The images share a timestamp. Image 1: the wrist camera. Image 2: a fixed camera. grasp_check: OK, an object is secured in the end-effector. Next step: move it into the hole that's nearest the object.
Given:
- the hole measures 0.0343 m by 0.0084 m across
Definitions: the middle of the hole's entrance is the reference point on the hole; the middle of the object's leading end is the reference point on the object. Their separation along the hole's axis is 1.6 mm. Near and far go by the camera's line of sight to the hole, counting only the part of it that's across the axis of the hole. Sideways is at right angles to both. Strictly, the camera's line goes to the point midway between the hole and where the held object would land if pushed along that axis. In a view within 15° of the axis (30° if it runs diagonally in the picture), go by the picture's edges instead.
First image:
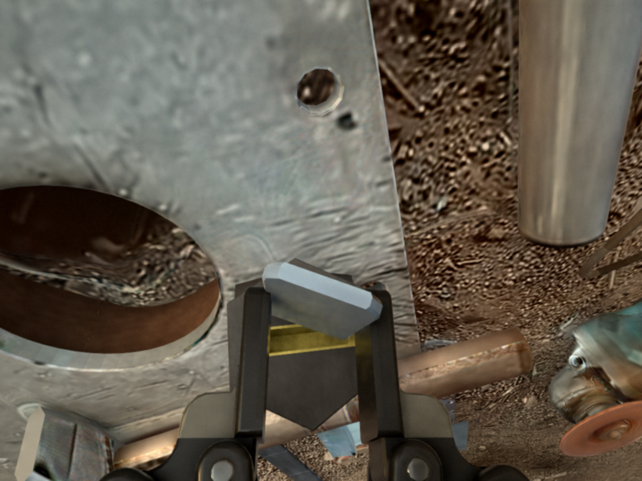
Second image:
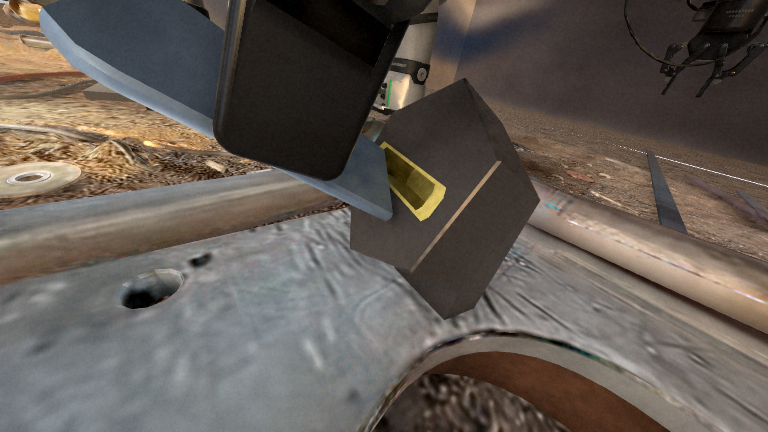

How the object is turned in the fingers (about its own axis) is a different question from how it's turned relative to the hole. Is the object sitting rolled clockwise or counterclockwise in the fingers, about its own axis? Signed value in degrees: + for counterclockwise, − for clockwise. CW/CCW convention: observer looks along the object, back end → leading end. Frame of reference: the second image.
-18
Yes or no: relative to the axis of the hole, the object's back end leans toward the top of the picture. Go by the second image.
Yes
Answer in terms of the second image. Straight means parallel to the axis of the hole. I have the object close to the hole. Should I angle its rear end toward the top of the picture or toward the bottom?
Bottom
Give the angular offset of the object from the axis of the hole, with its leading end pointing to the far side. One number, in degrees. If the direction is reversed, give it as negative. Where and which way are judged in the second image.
1
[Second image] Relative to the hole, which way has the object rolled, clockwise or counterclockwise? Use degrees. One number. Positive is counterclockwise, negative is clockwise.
-25
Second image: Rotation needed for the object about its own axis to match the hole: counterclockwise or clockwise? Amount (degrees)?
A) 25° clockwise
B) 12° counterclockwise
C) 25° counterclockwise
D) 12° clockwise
C
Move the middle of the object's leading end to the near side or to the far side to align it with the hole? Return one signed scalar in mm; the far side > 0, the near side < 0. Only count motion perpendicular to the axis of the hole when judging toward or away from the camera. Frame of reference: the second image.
-3
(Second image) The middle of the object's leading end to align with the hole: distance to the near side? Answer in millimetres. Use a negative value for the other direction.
3
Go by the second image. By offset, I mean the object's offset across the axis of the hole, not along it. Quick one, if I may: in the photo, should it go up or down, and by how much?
Up, 5 mm
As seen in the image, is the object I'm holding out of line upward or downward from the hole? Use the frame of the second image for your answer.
downward
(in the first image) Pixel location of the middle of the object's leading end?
(308, 322)
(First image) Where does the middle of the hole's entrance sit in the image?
(303, 337)
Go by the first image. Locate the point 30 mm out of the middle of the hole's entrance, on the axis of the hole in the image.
(308, 321)
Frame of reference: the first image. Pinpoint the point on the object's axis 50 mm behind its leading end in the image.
(320, 296)
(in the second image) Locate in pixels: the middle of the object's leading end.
(383, 181)
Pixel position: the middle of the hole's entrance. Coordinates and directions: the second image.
(399, 173)
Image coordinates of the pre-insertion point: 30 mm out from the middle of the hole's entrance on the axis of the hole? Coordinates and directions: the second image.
(308, 120)
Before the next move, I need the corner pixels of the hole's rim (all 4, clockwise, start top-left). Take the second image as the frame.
(385, 145), (437, 186), (417, 212), (373, 165)
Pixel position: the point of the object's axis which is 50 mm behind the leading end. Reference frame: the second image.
(197, 64)
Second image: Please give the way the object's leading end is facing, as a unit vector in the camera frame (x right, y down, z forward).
[0.71, 0.35, 0.60]
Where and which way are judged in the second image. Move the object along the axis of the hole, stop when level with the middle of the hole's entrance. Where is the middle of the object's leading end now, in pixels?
(387, 183)
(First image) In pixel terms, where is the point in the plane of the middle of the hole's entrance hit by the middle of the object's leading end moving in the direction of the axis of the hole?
(308, 323)
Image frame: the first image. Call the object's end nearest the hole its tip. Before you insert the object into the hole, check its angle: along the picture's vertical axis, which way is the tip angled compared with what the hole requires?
Up
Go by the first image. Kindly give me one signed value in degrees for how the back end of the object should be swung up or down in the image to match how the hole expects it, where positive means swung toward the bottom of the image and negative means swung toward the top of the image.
-4°
